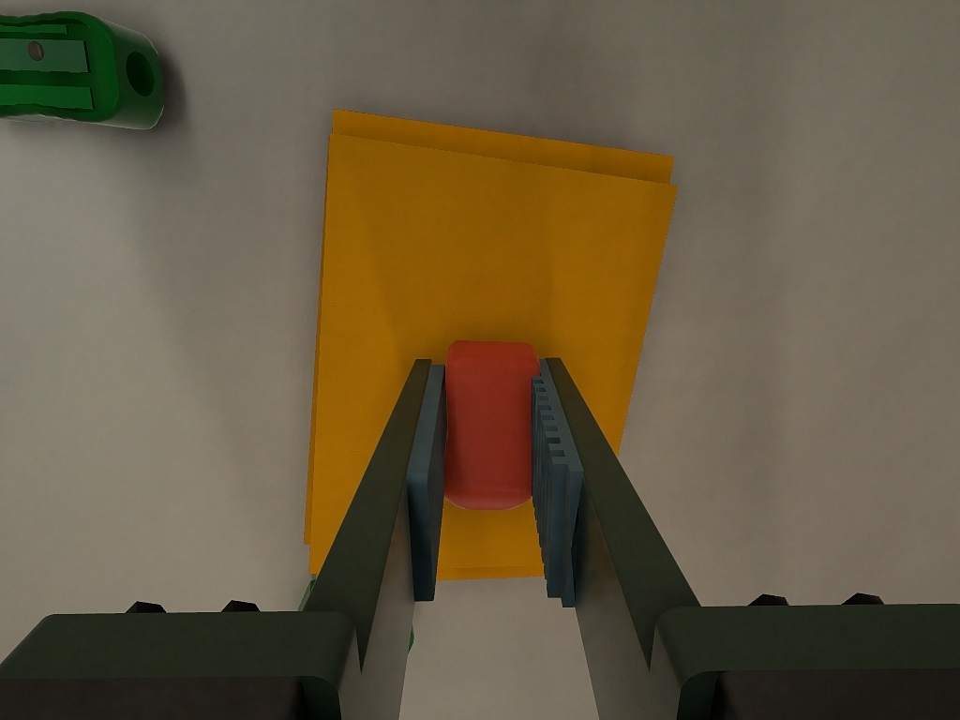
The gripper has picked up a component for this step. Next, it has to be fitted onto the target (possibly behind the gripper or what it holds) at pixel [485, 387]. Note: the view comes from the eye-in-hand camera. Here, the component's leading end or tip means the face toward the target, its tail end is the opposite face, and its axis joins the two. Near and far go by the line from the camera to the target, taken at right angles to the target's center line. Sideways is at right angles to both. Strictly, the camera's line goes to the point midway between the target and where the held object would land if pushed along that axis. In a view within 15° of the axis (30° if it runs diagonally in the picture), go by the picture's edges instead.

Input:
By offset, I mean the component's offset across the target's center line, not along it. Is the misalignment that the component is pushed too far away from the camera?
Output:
Yes
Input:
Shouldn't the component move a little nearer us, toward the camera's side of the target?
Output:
Yes
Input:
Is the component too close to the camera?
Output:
No.
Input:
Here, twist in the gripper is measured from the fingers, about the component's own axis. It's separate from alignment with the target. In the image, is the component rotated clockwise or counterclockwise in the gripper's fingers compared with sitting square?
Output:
clockwise
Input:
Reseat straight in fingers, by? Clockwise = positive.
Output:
-3°
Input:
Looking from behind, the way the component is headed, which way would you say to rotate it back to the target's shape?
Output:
Clockwise.
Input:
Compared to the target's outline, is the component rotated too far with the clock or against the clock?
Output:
against
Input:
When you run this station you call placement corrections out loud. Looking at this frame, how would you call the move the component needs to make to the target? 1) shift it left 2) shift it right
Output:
2
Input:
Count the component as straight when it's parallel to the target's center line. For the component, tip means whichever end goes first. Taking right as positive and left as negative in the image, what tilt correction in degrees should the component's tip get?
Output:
-12°
